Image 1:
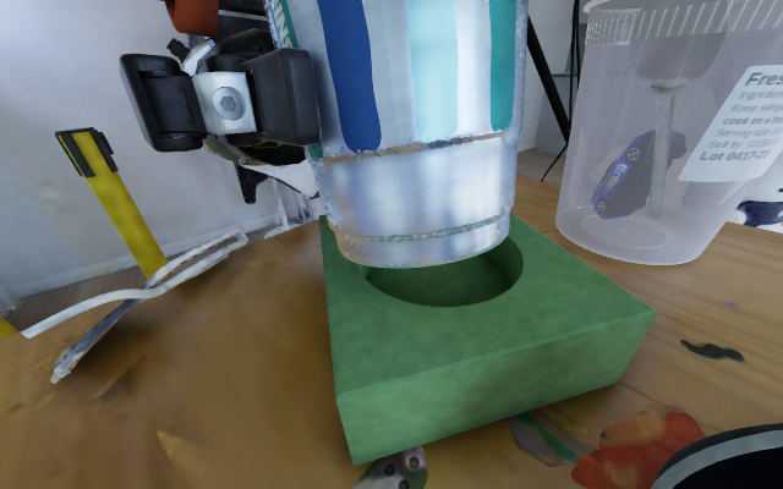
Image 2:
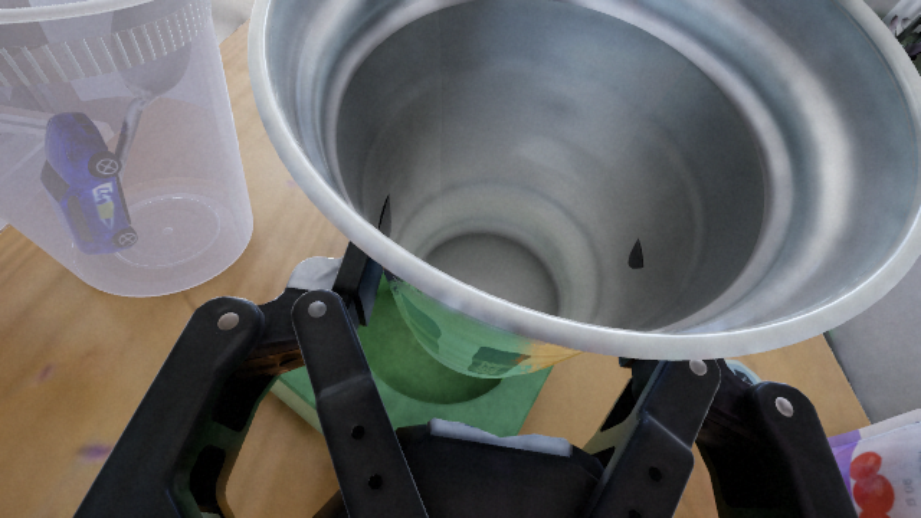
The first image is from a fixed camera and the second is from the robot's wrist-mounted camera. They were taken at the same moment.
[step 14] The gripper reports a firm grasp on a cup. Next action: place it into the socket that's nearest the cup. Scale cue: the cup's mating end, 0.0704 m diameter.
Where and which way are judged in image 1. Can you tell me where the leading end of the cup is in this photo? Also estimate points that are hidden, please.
[421, 235]
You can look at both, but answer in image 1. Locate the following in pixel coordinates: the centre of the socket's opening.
[436, 250]
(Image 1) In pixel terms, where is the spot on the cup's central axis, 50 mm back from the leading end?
[404, 99]
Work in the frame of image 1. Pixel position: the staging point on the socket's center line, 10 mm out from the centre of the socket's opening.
[437, 231]
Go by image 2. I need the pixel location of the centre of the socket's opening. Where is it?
[441, 319]
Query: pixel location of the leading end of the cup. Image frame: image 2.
[483, 299]
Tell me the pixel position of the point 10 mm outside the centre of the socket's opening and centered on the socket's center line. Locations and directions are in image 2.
[444, 308]
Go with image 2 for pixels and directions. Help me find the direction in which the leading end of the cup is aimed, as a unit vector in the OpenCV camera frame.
[-0.08, 0.42, 0.90]
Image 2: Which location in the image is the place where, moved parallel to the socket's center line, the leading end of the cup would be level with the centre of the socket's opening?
[475, 317]
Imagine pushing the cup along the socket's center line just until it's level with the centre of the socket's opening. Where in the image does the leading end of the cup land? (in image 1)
[421, 268]
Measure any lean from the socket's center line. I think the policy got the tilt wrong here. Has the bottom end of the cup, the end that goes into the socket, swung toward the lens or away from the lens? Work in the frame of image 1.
toward
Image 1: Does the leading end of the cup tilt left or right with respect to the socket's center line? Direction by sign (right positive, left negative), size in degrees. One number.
7
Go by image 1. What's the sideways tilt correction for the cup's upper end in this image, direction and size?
Right, 7°
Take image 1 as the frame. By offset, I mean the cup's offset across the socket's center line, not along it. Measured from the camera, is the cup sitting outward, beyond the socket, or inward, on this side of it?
Inward
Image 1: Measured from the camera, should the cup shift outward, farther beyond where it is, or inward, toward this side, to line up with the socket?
Outward
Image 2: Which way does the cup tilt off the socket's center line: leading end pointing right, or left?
Right
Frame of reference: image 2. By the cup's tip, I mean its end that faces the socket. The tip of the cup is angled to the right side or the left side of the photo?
It is angled to the right side.
